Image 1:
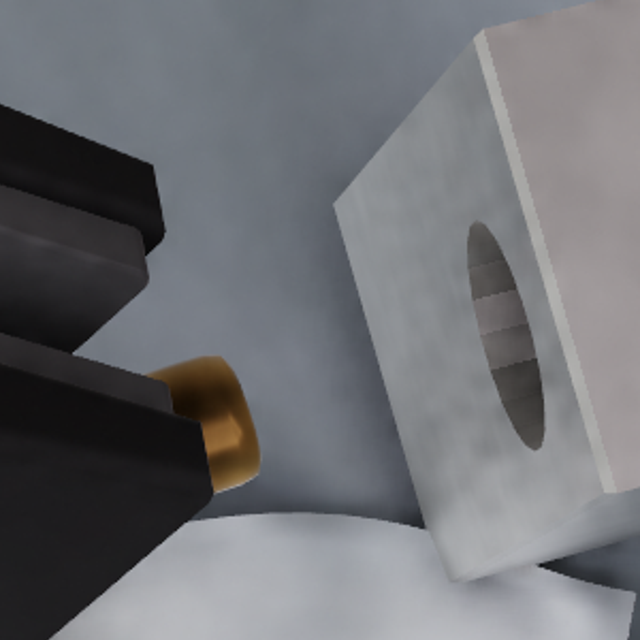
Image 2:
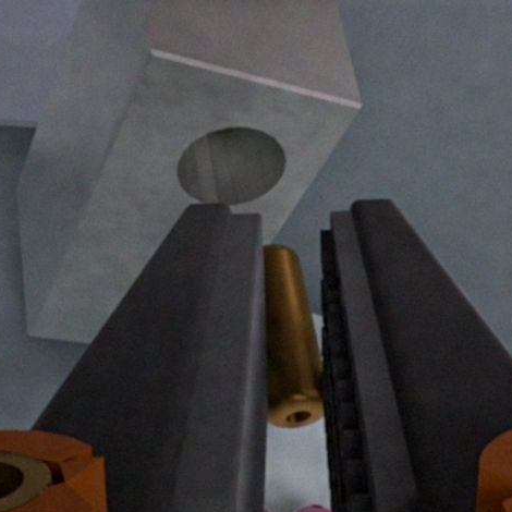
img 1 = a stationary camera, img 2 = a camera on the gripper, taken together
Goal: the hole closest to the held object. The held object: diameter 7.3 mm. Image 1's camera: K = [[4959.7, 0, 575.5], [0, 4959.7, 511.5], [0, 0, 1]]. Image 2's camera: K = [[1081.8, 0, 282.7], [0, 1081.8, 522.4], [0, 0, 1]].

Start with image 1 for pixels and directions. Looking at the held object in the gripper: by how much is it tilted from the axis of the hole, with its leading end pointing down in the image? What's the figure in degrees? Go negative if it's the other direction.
-3.2
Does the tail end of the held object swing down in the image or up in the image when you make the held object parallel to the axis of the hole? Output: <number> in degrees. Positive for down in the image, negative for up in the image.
-3.2
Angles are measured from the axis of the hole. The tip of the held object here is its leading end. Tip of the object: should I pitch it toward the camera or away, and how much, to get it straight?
Away, 3.0°
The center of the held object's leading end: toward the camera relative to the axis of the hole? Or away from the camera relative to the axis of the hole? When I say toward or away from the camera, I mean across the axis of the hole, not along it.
Toward
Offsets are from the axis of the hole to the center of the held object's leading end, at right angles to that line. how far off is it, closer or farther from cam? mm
closer, 3.0 mm
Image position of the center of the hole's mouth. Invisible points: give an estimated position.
(505, 336)
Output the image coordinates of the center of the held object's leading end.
(244, 412)
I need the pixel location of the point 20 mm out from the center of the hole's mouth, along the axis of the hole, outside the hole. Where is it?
(157, 428)
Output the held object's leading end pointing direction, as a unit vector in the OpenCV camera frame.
[0.94, -0.31, 0.16]
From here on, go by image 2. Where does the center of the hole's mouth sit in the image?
(231, 168)
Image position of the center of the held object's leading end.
(266, 259)
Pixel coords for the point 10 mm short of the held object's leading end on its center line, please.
(282, 338)
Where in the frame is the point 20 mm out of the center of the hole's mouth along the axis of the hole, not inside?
(256, 307)
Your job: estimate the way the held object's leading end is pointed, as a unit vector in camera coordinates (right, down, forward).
[-0.18, -0.93, 0.33]
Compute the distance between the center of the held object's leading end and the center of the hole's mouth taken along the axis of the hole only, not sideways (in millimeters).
15.6 mm
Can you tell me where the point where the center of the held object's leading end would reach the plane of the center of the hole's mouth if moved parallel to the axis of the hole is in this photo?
(246, 152)
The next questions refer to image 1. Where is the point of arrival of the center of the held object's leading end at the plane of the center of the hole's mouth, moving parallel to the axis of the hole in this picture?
(518, 339)
